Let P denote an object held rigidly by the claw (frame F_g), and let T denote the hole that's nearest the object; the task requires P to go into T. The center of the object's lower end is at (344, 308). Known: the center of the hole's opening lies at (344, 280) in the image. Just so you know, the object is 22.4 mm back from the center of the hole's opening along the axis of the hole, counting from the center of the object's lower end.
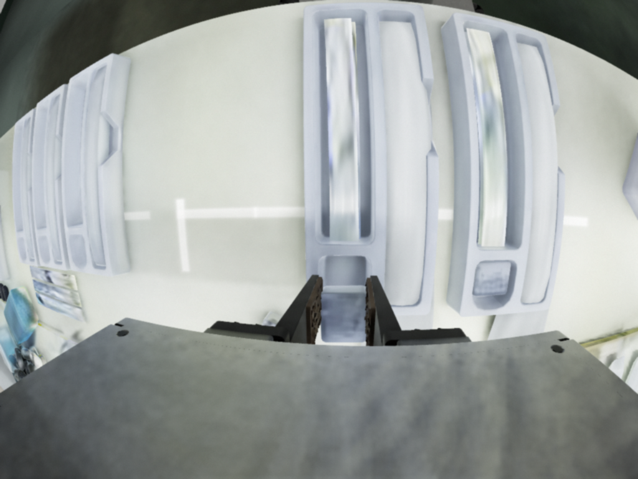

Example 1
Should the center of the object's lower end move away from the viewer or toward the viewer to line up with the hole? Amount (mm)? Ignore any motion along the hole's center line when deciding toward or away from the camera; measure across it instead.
11.1 mm toward
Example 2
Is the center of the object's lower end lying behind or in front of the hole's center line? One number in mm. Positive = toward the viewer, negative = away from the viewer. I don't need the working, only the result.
-11.1
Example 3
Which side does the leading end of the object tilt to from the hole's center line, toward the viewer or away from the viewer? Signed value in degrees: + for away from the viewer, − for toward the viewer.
4
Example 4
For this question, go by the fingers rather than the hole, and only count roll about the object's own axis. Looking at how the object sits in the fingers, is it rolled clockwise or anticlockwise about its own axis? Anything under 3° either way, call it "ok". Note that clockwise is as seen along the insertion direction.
ok
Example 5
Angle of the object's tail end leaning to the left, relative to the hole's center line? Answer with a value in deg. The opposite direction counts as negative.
0
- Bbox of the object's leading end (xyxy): [322, 284, 366, 331]
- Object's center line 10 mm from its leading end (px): (344, 314)
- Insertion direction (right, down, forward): [0.14, -0.18, 0.97]
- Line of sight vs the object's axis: 20°
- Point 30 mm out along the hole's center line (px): (341, 296)
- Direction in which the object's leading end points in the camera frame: [0.13, -0.10, 0.99]
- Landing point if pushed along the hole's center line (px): (346, 295)
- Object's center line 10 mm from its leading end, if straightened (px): (344, 315)
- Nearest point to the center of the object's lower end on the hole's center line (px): (342, 292)
